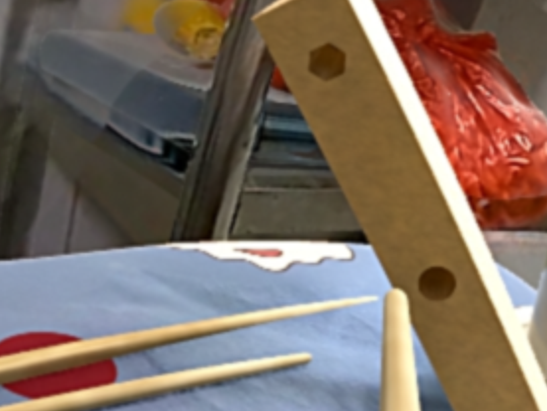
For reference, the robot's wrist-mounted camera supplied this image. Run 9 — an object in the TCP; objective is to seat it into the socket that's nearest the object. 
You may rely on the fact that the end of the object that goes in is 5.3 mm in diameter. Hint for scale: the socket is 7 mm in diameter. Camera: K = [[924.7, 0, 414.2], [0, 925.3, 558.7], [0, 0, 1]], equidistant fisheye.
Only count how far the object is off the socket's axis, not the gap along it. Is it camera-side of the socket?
Yes.
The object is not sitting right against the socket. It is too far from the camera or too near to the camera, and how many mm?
Too near to the camera, by 5 mm.
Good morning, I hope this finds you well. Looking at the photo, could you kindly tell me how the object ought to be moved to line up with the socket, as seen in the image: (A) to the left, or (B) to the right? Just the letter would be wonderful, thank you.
B
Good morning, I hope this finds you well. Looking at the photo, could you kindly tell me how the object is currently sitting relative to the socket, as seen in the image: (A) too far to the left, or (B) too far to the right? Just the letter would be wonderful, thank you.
A
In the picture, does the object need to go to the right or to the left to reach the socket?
It needs to go to the right.
